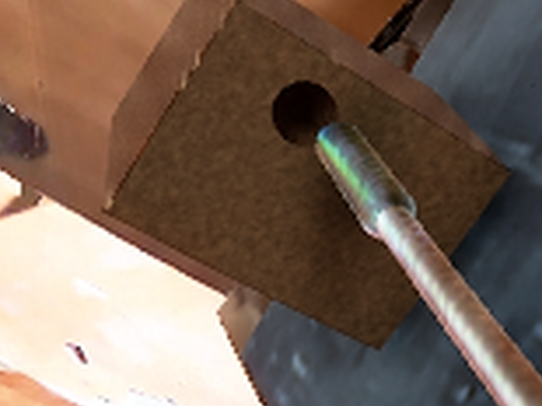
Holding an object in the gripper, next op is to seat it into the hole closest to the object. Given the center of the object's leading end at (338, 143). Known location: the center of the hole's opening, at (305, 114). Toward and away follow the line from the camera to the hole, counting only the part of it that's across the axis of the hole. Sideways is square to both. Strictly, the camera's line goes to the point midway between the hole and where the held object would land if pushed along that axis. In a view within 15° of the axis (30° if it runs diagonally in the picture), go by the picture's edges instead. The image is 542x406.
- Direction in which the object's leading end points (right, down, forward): [-0.31, -0.38, 0.87]
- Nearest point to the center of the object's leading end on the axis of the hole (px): (305, 115)
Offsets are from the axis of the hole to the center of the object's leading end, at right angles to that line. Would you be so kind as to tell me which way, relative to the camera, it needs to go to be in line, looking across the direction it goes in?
Toward the camera
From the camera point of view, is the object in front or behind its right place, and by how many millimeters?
Behind, 7.9 mm
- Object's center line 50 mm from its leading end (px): (431, 274)
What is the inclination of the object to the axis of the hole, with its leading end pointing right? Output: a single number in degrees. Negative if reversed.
-3
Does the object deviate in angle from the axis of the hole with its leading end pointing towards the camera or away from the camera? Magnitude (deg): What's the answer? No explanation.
Towards, 3 degrees
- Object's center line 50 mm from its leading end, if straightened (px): (408, 269)
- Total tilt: 4 degrees
